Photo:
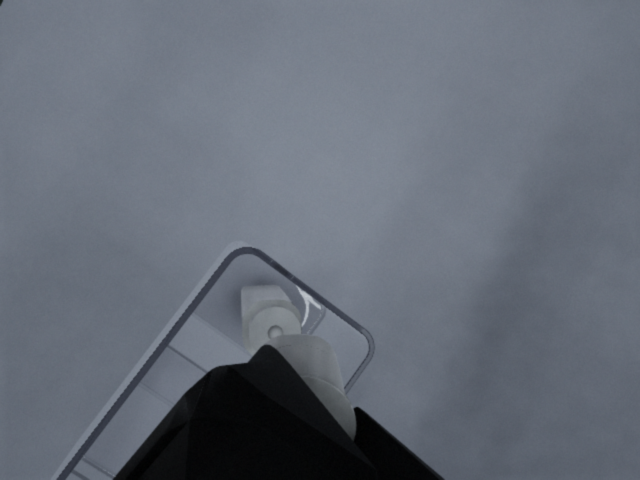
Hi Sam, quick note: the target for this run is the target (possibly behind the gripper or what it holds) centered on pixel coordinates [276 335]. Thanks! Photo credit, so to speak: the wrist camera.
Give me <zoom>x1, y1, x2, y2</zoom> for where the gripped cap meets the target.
<zoom>210, 300, 350, 440</zoom>
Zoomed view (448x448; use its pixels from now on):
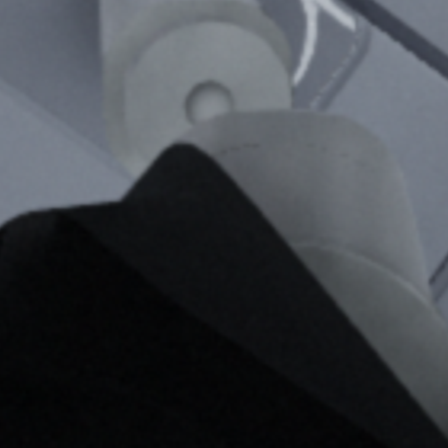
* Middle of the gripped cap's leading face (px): (276, 229)
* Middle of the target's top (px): (211, 112)
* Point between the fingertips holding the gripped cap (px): (286, 308)
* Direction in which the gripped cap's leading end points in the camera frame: [-0.06, -0.25, 0.97]
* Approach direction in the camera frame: [-0.18, -0.02, 0.98]
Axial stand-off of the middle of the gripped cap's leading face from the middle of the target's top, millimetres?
Unclear from nearly end-on: probably 32 to 51 mm. A look from the side would help.
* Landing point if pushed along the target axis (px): (226, 125)
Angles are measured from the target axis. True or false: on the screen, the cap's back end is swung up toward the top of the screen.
False
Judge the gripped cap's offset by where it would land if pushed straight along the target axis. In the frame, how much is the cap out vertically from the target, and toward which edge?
1.6 mm, toward the bottom edge
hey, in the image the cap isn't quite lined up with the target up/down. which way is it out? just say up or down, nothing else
down
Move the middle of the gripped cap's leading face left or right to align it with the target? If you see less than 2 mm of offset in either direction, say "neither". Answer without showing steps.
neither
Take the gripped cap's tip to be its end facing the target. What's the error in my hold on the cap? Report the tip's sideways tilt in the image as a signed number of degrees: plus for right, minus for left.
7.1°
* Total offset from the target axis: 2.3 mm
